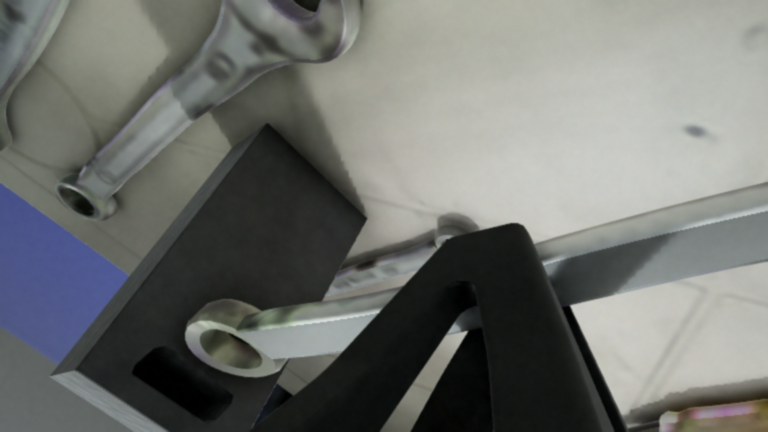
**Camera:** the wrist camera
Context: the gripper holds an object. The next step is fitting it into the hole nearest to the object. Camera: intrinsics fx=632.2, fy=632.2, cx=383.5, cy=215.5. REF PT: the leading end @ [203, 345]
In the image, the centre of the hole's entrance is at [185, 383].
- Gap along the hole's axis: 7.3 mm
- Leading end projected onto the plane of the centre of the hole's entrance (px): [190, 348]
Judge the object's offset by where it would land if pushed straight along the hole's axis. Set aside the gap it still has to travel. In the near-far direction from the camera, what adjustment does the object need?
Move it nearer the camera.
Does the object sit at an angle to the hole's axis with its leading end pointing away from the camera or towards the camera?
Towards
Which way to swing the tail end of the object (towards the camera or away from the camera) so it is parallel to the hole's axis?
Towards
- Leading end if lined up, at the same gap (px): [198, 382]
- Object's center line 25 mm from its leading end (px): [282, 327]
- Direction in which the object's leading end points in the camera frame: [-0.83, 0.25, 0.49]
